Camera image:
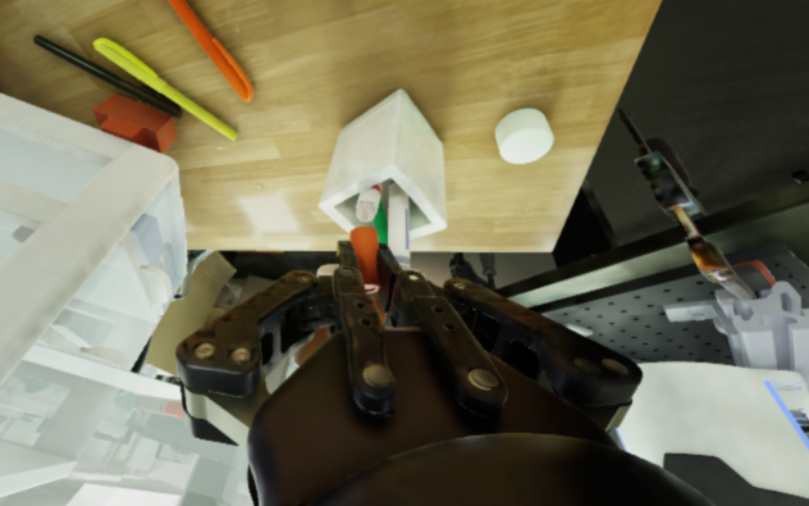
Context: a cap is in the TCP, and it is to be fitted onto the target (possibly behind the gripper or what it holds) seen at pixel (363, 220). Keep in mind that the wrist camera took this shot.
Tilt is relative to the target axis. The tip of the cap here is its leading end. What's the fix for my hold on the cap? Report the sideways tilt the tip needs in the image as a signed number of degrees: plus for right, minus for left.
11°
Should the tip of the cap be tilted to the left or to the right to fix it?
The tip should be tilted to the right.
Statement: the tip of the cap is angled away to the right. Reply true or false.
false
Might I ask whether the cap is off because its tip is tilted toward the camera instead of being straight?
Yes
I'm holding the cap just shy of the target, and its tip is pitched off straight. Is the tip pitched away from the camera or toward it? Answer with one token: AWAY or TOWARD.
TOWARD
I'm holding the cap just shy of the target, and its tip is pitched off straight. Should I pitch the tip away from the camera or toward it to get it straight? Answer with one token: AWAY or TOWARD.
AWAY
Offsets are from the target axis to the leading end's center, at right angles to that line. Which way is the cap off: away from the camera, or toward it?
toward
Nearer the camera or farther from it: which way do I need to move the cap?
Farther from it.
